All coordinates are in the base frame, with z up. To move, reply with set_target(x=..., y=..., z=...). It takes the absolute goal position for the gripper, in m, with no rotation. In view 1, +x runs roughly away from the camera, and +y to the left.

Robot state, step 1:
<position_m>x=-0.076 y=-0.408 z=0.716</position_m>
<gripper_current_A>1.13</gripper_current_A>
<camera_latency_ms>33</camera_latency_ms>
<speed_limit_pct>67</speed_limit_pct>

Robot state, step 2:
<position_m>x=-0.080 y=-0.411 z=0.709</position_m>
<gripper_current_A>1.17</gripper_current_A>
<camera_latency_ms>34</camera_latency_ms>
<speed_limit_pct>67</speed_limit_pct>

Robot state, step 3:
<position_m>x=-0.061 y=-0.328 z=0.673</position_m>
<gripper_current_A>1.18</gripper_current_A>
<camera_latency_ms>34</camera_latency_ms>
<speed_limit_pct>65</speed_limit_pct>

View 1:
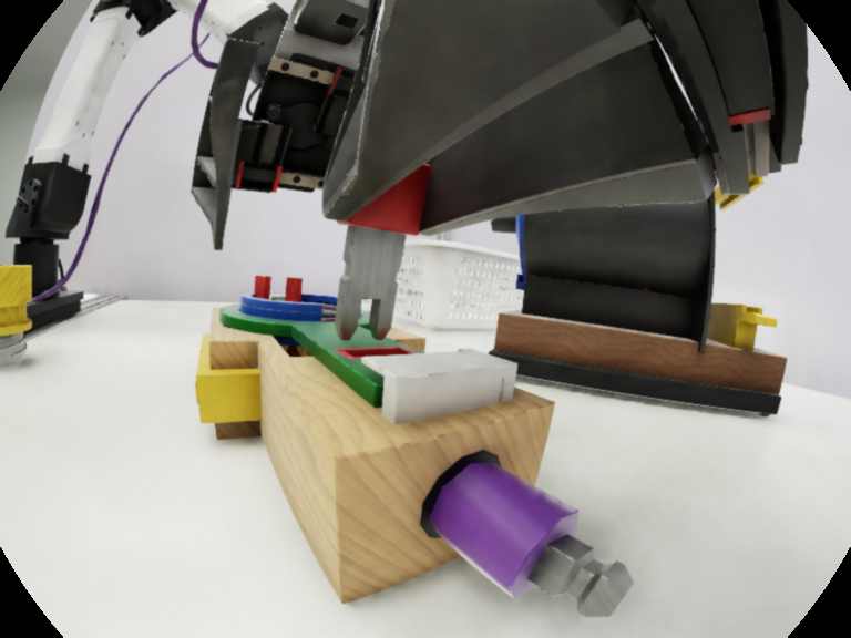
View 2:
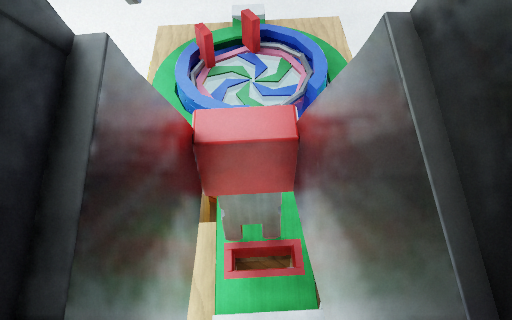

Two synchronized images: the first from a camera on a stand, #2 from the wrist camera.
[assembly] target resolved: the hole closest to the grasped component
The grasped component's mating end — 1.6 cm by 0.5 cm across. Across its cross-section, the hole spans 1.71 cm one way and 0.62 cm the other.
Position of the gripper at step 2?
x=-0.080 y=-0.411 z=0.709
